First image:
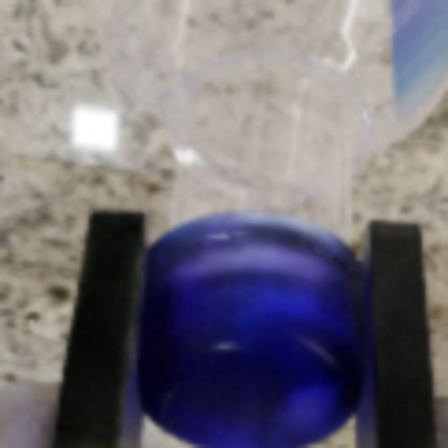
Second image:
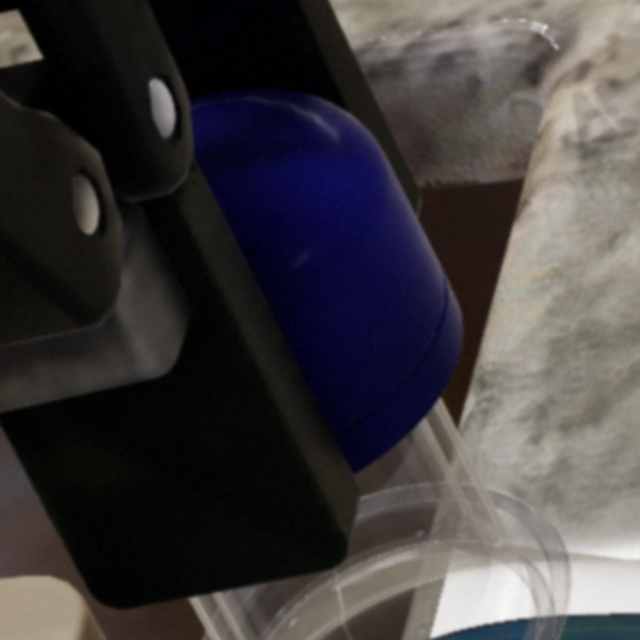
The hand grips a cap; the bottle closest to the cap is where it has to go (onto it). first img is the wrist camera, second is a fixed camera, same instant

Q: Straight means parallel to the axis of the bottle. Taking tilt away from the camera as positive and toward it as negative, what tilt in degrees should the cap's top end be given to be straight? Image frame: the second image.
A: -3°

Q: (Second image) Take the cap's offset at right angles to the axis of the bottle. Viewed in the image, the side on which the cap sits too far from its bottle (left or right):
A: Right

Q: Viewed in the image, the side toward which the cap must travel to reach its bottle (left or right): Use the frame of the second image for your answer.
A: Left

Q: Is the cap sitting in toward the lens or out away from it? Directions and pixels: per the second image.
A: in
